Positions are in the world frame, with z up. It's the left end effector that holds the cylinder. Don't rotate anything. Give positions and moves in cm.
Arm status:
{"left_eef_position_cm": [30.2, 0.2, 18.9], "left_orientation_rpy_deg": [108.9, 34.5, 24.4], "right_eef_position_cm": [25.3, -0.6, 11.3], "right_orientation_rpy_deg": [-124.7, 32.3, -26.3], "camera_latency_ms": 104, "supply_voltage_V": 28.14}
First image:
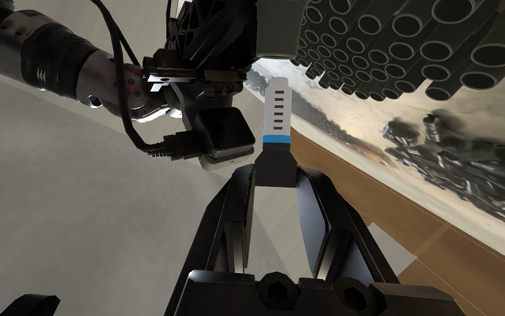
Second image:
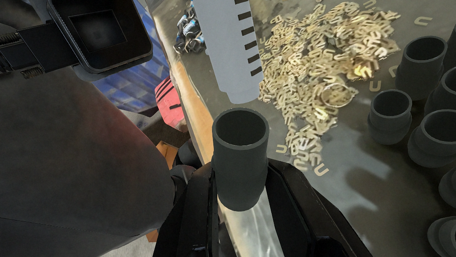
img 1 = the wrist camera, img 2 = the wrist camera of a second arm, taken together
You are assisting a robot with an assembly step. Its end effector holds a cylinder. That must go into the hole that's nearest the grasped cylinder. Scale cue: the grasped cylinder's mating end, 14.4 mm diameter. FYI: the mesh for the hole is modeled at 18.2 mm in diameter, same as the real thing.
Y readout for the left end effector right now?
0.2 cm
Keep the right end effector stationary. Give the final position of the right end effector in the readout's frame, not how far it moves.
[25.3, -0.6, 11.3]
